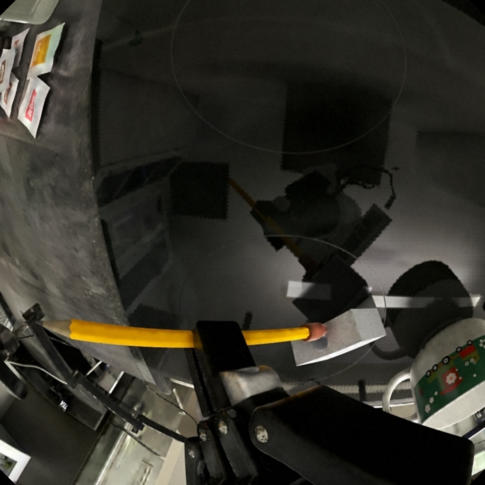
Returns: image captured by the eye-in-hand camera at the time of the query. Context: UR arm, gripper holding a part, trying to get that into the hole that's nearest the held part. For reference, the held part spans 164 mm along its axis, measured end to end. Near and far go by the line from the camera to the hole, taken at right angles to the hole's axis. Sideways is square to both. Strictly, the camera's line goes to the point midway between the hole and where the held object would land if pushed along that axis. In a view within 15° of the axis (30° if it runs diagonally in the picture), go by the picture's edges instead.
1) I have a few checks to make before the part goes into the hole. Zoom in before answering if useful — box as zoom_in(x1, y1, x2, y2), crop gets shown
zoom_in(260, 280, 360, 380)
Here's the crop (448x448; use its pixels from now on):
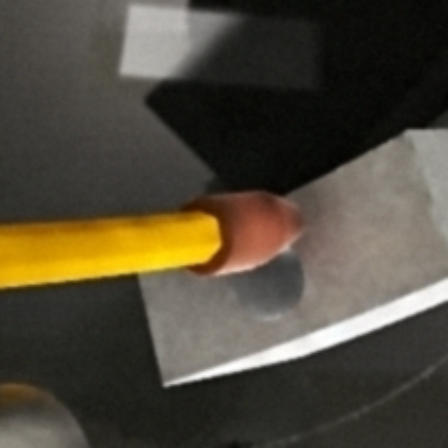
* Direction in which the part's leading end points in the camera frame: [0.80, 0.21, 0.57]
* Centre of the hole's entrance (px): (268, 281)
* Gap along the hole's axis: 1.5 mm
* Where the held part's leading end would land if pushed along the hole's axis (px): (291, 224)
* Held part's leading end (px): (285, 225)
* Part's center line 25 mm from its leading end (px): (189, 238)
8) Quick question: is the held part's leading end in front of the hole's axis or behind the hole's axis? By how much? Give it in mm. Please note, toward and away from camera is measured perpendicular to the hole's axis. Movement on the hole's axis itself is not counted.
5.7 mm in front
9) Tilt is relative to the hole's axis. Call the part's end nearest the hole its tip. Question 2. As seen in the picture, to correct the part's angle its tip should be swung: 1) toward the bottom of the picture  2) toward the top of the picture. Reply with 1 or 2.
1
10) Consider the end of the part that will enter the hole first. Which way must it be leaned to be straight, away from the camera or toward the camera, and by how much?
Toward the camera, 5°
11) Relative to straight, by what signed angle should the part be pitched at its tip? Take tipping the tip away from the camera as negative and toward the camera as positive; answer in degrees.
+5°
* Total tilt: 6 degrees
